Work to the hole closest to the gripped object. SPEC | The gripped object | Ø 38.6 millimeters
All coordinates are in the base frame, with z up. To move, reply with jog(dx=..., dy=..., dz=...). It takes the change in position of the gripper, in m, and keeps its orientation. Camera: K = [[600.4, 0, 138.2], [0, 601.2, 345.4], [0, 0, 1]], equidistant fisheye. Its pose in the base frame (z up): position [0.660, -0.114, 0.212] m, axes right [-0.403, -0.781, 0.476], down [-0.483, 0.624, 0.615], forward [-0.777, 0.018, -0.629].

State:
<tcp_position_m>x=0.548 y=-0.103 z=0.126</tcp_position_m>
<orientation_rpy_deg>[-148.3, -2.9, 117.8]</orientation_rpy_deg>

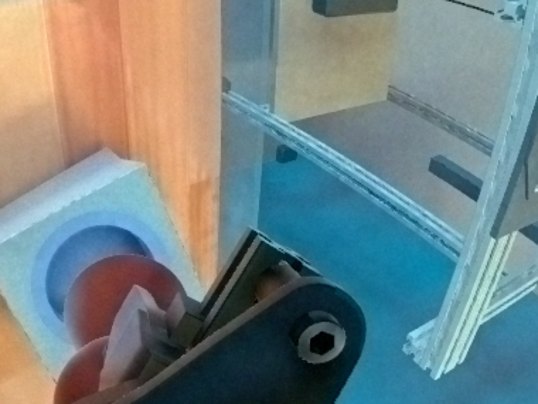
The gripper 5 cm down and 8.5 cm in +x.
jog(dx=0.085, dy=0.000, dz=-0.050)
